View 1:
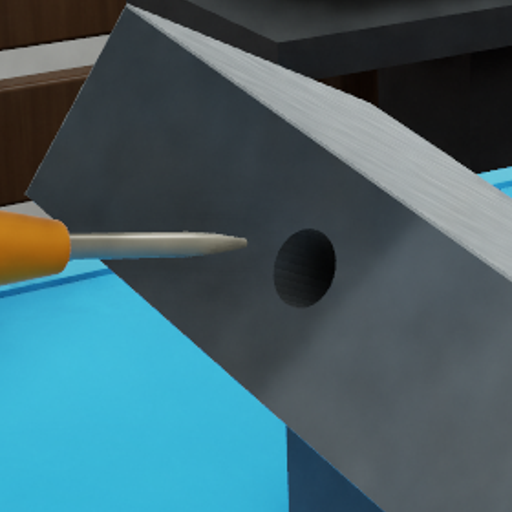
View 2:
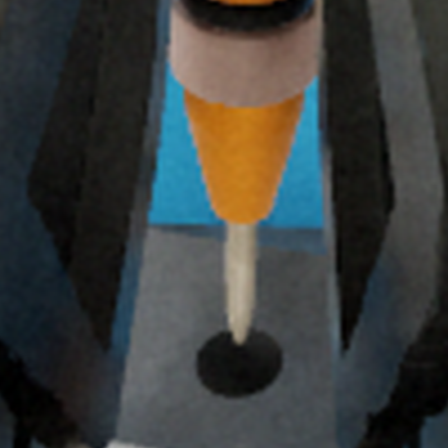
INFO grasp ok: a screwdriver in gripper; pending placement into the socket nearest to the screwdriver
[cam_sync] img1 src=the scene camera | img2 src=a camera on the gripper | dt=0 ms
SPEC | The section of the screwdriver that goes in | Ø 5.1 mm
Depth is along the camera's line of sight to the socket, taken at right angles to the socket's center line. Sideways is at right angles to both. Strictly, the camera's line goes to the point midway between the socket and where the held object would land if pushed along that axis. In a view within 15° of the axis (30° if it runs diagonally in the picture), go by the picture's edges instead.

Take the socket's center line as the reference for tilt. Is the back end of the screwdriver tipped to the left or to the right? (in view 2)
right

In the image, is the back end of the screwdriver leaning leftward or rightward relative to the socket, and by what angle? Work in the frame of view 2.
Rightward, 18°

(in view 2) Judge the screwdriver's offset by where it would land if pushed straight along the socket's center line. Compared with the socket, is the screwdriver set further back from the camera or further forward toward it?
Further forward

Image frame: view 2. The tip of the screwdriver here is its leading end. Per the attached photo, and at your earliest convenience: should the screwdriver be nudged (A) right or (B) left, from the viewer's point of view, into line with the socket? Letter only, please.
B

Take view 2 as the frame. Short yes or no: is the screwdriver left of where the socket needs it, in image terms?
No

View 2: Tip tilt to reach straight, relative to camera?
7° away from the camera.

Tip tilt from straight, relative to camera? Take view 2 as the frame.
7° toward the camera.

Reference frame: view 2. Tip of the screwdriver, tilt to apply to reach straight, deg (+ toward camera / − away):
-7°
